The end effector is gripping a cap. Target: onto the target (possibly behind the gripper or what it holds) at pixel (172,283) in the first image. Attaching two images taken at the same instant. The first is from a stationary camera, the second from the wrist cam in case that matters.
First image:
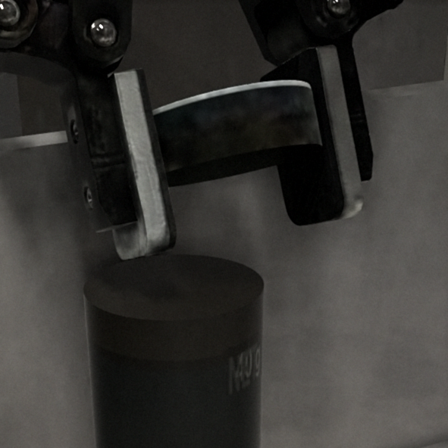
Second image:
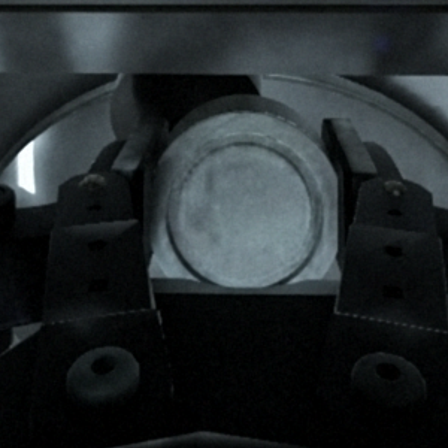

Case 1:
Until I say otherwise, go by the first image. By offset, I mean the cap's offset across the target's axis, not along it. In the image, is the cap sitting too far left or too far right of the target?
Right

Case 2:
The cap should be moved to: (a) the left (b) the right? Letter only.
a

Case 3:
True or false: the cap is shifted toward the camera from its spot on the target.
False

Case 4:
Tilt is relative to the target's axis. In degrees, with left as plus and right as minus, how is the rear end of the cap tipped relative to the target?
+10°

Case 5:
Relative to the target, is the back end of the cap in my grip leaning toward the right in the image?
No

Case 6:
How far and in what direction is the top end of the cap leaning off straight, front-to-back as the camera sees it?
20° away from the camera

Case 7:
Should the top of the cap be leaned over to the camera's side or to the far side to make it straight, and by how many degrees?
To the camera's side, 20 degrees.

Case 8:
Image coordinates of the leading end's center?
(226, 168)

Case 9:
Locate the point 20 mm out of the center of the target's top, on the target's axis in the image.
(169, 197)

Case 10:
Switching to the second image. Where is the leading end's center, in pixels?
(243, 186)

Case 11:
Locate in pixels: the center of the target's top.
(187, 117)

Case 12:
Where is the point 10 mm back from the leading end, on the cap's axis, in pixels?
(244, 206)

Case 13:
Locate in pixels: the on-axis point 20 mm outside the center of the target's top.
(181, 175)

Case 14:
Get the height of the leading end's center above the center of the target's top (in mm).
24.2 mm

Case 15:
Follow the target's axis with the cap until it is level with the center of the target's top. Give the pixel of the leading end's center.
(242, 114)

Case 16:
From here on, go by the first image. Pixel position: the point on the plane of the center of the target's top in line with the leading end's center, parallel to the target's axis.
(226, 271)

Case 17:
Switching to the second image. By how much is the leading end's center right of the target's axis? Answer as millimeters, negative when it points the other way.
14.1

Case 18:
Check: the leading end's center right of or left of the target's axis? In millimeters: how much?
right, 14.1 mm

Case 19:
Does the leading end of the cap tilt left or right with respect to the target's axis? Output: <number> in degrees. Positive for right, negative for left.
1
